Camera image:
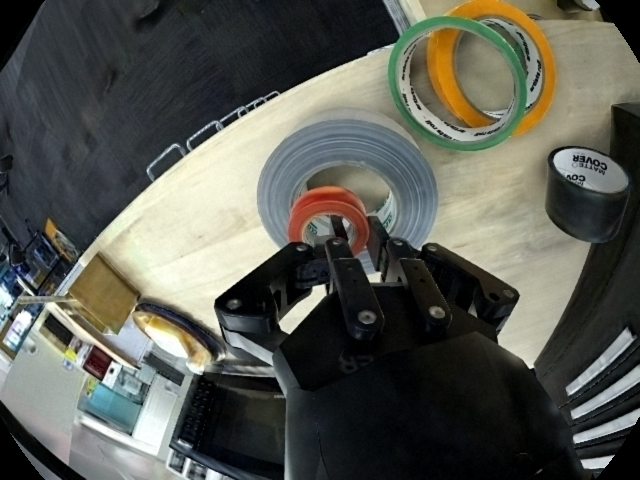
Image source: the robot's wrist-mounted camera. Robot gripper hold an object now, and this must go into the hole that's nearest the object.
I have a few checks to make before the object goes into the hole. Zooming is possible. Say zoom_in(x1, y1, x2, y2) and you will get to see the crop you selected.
zoom_in(210, 100, 440, 330)
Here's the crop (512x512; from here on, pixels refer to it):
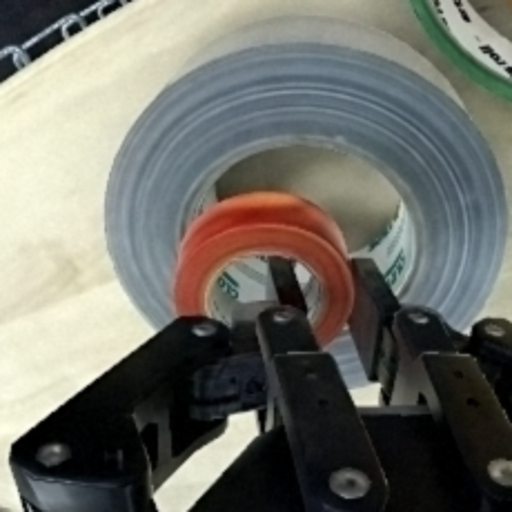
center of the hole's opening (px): (301, 250)
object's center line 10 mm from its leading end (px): (264, 284)
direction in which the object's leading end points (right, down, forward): [-0.02, -0.63, 0.78]
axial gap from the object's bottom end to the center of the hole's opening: 10.6 mm
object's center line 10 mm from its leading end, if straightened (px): (259, 284)
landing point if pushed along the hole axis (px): (266, 247)
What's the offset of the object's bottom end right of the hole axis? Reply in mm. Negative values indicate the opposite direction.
-11.8
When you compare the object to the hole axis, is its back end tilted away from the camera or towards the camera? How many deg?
2.5° towards
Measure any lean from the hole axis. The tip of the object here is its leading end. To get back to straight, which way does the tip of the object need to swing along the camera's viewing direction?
Toward the camera
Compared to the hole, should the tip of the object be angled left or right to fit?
Right.
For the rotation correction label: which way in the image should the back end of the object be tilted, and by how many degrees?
Left, 8.9°
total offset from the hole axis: 11.8 mm
